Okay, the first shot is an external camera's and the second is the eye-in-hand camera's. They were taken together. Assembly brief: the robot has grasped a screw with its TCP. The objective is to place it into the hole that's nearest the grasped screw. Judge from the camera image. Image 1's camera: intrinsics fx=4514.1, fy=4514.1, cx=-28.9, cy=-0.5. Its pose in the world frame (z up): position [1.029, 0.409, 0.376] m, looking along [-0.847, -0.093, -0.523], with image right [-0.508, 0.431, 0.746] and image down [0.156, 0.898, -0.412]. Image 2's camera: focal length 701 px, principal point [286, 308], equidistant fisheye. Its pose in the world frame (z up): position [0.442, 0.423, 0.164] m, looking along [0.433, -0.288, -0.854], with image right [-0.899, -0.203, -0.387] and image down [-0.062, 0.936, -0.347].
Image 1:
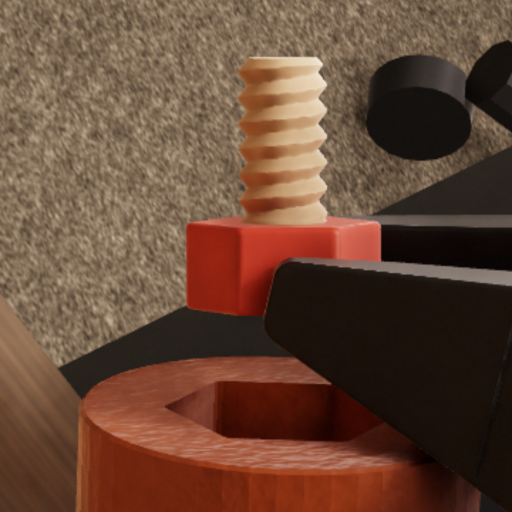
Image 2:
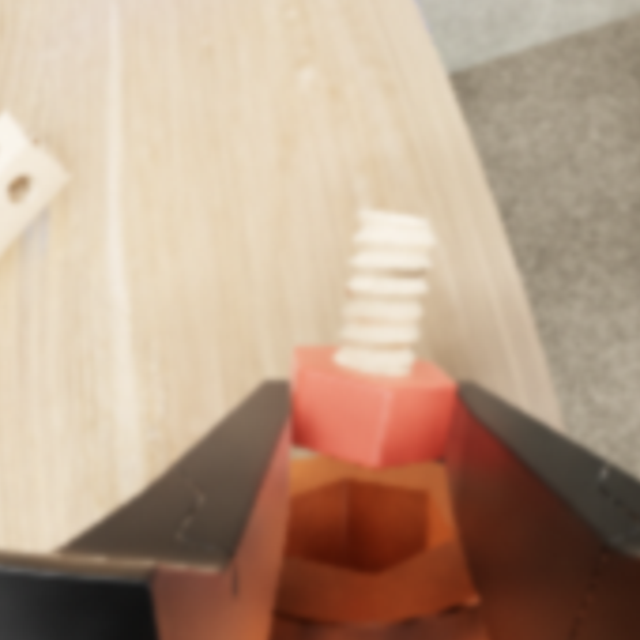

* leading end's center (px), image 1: [283, 308]
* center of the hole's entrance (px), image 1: [281, 410]
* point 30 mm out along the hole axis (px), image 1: [289, 203]
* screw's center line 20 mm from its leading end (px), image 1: [282, 166]
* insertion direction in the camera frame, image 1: [-0.03, 0.98, 0.20]
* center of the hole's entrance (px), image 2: [358, 520]
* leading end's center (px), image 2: [359, 438]
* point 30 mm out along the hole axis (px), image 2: [358, 345]
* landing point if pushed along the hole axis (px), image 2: [359, 519]
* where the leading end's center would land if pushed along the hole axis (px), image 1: [279, 410]

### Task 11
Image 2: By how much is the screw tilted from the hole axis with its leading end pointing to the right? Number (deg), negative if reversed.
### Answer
-9.8

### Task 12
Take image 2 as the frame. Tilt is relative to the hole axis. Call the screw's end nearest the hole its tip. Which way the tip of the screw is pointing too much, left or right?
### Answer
It points too much to the left.

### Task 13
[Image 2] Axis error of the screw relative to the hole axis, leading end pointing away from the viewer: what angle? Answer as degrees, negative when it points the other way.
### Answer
-3.8

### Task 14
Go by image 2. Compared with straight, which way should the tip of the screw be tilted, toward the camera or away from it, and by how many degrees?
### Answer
Away from the camera, 3.8°

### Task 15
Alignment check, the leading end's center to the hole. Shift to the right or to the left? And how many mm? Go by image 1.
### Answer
0.2 mm right

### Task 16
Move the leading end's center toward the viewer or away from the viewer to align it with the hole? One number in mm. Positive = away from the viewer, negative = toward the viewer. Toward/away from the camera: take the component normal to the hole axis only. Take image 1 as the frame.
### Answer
-0.2

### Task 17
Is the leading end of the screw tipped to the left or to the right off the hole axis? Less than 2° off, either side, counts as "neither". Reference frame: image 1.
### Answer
right

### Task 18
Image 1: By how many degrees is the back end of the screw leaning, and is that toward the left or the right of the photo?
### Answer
2.7°, toward the left.
